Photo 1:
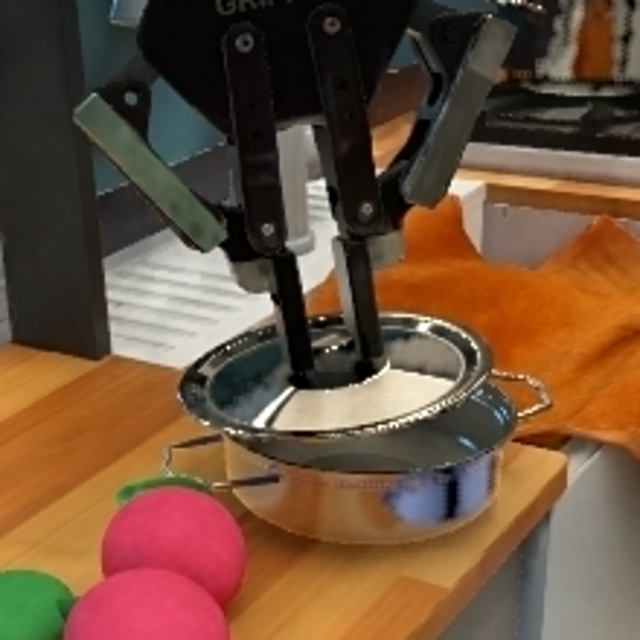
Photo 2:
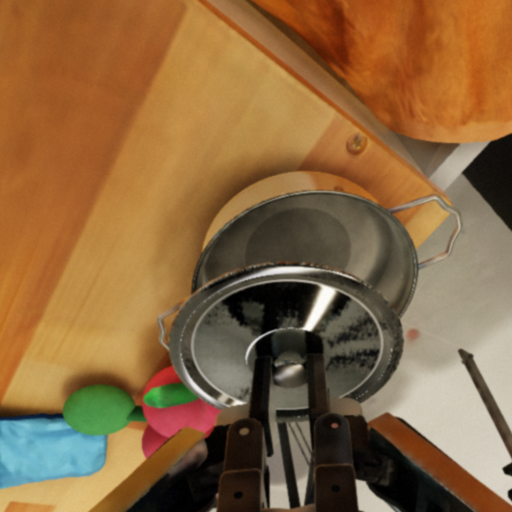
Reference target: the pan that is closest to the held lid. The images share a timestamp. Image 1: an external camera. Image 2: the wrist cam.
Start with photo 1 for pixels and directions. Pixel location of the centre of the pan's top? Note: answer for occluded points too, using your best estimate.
(361, 406)

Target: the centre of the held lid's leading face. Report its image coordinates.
(332, 376)

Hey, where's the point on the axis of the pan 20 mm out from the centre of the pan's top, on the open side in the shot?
(362, 351)

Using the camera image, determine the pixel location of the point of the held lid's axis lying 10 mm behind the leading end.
(328, 348)

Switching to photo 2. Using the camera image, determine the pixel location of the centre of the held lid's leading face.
(289, 352)

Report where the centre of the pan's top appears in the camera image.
(310, 295)

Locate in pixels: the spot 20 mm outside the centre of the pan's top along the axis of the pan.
(318, 327)

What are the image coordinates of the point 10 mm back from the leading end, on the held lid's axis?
(289, 370)

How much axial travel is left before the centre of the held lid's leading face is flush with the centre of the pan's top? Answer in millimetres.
18 mm

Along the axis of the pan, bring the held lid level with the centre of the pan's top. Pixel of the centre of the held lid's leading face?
(283, 324)

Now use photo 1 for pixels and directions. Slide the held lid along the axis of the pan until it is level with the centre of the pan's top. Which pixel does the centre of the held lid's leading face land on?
(332, 427)

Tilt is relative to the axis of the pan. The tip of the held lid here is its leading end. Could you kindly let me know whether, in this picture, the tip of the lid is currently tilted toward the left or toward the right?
The tip is tilted toward the right.

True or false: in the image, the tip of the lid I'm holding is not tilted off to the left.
True

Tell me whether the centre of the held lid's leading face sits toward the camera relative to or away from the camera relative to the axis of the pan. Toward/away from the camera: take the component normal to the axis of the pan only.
toward

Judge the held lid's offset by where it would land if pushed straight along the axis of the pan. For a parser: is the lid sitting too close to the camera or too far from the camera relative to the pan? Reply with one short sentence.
It is too close to the camera.

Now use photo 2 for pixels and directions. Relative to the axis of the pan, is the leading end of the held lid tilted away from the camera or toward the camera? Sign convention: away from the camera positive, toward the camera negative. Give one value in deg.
+1.3
